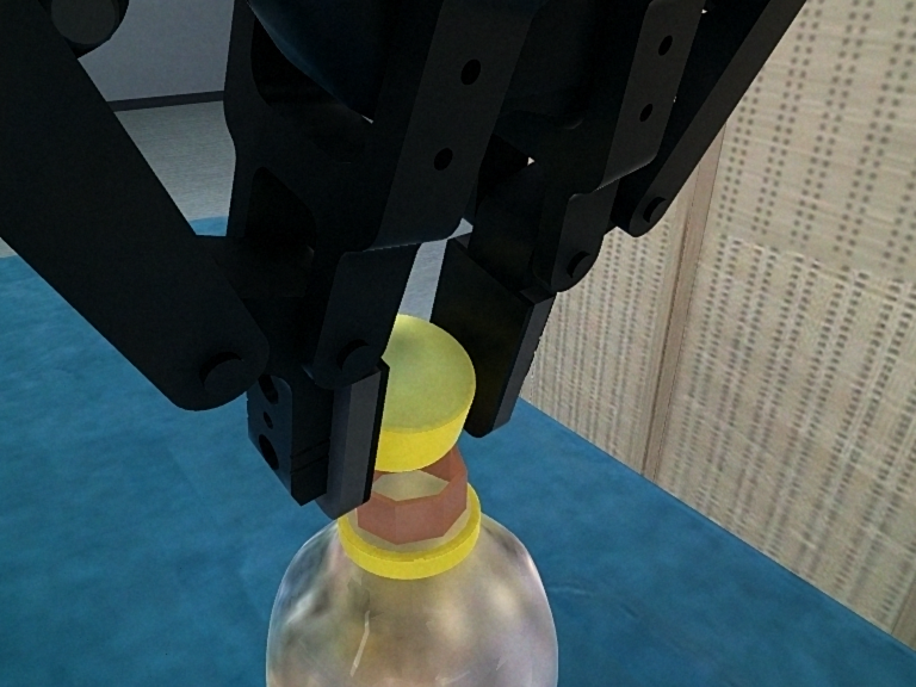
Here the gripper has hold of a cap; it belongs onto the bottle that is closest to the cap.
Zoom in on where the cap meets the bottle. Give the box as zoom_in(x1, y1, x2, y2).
zoom_in(240, 310, 540, 610)
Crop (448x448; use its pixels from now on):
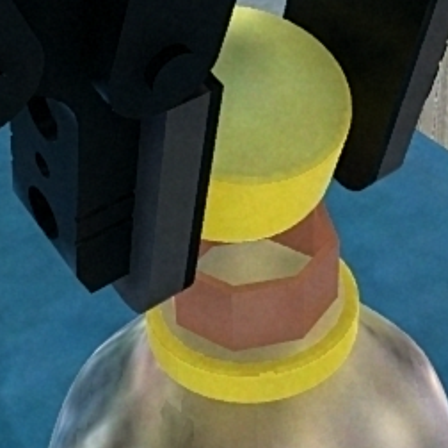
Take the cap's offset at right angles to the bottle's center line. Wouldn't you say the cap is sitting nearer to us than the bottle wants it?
No
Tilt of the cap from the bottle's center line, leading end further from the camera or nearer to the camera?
Further
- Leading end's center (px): (223, 151)
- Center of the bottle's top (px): (251, 231)
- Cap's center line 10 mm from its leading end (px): (234, 103)
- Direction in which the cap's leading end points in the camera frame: [-0.22, 0.68, 0.70]
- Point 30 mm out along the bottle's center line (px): (245, 36)
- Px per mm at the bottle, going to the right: 7.4
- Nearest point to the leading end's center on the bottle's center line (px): (249, 166)
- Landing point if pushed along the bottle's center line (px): (225, 216)
